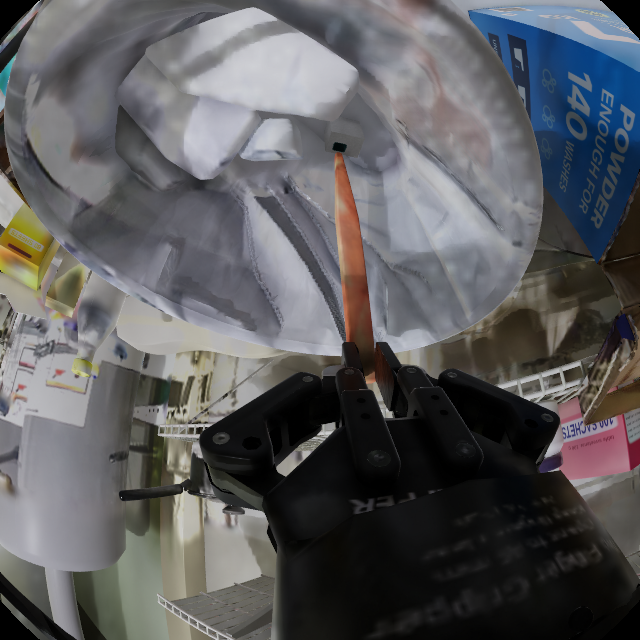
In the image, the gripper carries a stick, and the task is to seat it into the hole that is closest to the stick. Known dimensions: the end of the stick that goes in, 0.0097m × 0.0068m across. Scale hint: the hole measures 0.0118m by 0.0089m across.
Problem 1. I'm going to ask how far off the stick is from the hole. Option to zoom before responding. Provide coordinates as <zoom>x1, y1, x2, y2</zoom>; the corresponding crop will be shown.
<zoom>270, 110, 370, 210</zoom>
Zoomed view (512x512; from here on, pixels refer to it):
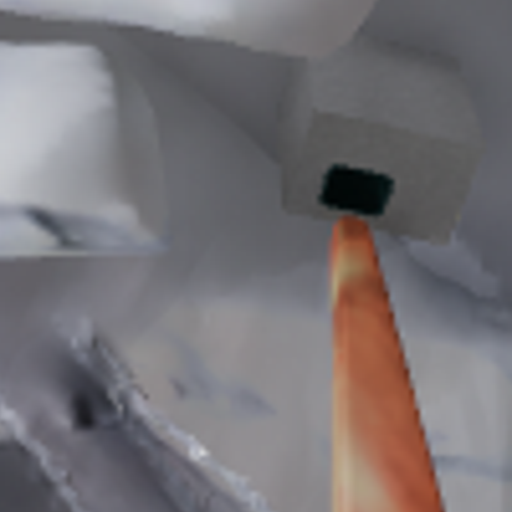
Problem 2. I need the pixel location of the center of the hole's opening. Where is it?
(356, 190)
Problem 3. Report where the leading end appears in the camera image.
(348, 227)
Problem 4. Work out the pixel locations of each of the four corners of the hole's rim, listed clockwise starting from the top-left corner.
(332, 165), (392, 178), (379, 216), (320, 203)
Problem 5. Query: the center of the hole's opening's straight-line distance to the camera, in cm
30.4 cm
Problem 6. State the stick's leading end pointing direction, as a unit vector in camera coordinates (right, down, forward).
[-0.04, -0.93, 0.37]
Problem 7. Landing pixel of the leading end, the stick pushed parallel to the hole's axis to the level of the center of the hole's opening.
(343, 191)
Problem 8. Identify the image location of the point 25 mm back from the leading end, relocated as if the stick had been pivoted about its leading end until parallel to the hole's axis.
(358, 295)
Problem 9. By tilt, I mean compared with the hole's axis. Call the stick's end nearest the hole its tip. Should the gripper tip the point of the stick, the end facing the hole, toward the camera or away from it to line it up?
Away from it
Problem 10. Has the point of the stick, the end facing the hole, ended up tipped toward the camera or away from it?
Toward the camera
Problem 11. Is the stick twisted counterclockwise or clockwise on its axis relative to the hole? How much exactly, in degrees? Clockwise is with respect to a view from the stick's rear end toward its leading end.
Unclear from this view: probably between 12 degrees clockwise and 17 degrees counterclockwise. A closer look or another angle would help.
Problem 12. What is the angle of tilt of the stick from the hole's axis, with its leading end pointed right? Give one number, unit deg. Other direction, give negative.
0
